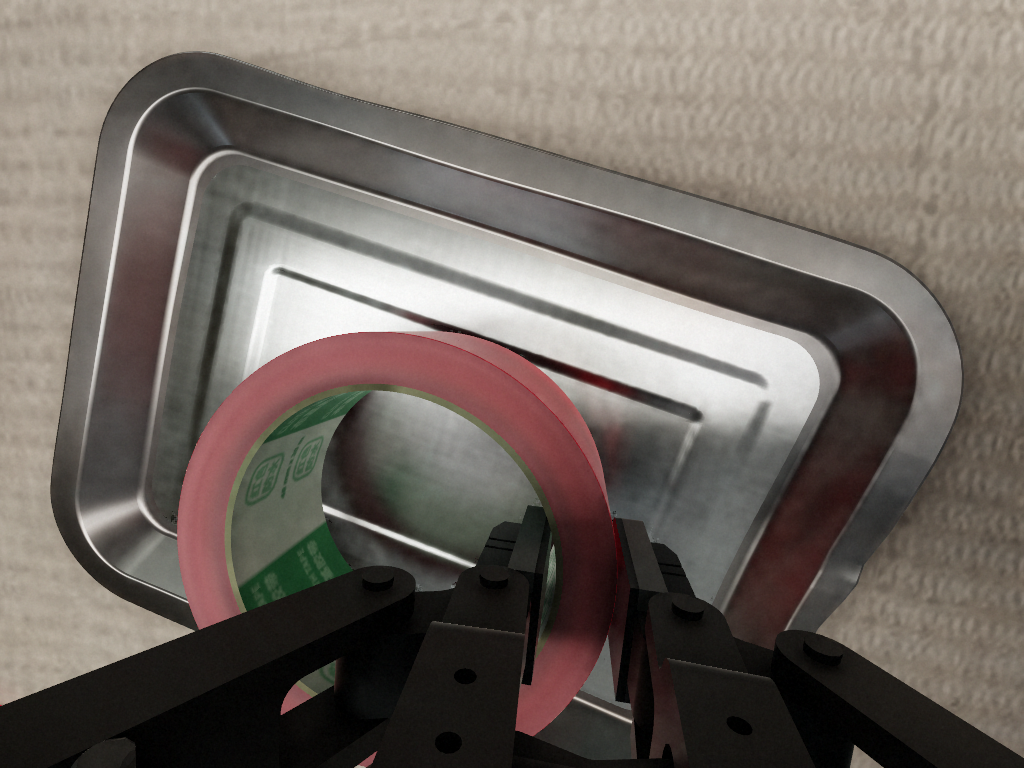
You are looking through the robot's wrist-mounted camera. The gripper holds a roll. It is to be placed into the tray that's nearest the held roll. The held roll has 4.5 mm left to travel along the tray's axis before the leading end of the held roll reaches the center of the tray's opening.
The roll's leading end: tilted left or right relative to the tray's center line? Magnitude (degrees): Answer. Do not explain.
2° left
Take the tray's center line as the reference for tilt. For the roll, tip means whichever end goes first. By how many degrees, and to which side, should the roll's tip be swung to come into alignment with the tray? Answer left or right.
2 degrees, right
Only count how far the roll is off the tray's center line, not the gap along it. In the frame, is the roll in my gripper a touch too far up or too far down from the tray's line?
down
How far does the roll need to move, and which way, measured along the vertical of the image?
11 mm toward the top
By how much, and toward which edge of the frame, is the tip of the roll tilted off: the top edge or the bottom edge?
4° toward the bottom edge
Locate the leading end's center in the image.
(436, 497)
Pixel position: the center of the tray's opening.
(429, 456)
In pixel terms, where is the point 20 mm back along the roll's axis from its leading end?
(416, 521)
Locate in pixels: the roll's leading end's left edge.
(280, 489)
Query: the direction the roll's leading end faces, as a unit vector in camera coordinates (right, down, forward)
[0.12, -0.10, 0.99]
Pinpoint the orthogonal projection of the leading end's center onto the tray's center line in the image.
(424, 461)
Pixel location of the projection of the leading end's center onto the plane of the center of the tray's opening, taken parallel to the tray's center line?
(441, 491)
